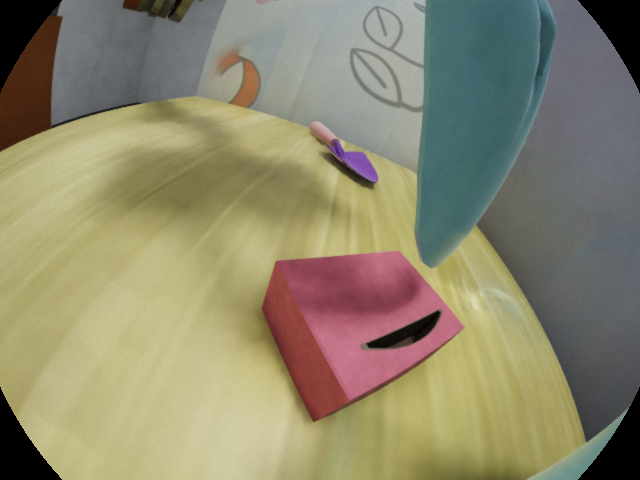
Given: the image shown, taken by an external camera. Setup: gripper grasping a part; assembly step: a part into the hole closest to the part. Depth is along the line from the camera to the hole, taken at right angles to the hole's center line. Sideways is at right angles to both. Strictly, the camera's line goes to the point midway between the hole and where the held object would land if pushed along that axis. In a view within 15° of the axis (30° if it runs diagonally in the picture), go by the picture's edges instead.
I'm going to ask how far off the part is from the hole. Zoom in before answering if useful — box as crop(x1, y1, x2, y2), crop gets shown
crop(240, 0, 620, 380)
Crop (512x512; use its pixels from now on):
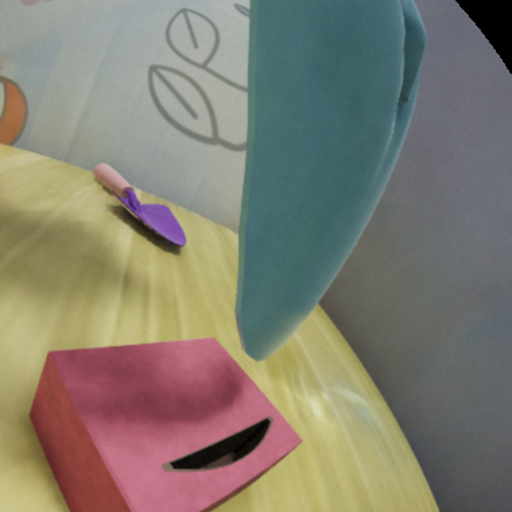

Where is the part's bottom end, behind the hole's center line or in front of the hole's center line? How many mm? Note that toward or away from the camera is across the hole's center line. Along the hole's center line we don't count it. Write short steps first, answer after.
Leading end at (260, 358), hole at (235, 447)
Gap along the axis ≈ 20.1 mm
Pushed straight in, it lands at (214, 414)
Its miss has a component of 9.3 px away from the viewer
Scale that way ≈ 2.45 px/mm
Offset = 9.3 / 2.45 = 3.8 mm
Answer: Behind, 3.8 mm

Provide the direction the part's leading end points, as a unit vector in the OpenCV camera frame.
[-0.27, 0.81, 0.52]

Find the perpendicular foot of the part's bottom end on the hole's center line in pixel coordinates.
(288, 392)

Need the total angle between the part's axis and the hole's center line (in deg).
5°
